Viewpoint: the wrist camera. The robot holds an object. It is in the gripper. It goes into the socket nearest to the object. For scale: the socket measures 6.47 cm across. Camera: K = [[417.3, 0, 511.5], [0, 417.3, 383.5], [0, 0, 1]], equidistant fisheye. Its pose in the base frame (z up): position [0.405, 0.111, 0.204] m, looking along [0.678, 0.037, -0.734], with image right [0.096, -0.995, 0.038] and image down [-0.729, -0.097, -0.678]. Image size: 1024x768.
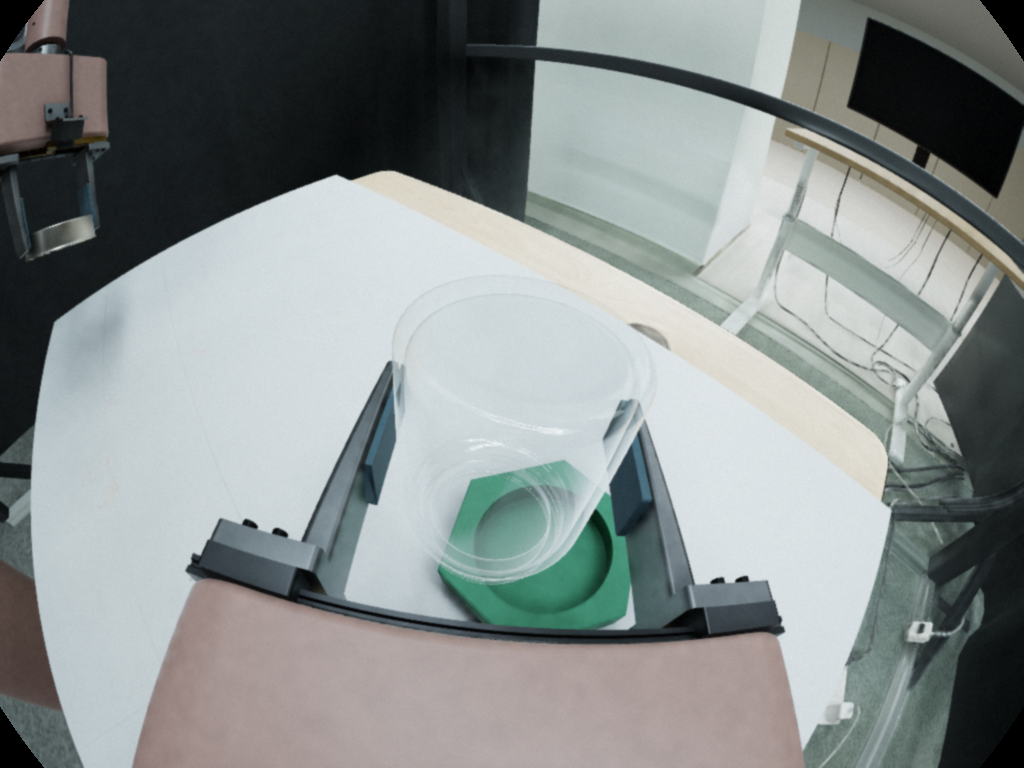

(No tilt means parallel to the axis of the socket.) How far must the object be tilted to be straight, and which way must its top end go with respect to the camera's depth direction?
7.3 degrees, top end toward the camera

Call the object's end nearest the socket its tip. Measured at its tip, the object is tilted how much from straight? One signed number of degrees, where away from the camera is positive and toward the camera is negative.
-7.3°

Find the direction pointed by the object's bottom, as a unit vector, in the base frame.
[-0.12, 0.11, -0.99]

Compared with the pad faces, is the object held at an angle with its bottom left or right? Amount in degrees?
right, 0.7°

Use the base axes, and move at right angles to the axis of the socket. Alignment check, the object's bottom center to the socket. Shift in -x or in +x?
-x

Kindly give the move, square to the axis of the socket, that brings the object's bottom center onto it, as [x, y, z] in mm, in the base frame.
[-5.3, -26.3, 0.0]

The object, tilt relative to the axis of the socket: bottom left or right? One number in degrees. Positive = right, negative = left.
-6.1

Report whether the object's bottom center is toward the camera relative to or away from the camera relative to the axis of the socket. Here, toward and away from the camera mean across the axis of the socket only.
away

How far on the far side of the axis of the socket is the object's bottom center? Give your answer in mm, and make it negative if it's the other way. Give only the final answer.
5
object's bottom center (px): (488, 523)
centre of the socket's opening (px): (544, 545)
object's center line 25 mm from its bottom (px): (495, 492)
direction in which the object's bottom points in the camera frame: [-0.16, 0.75, 0.64]
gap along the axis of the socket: 8 mm
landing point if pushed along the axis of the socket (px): (488, 529)
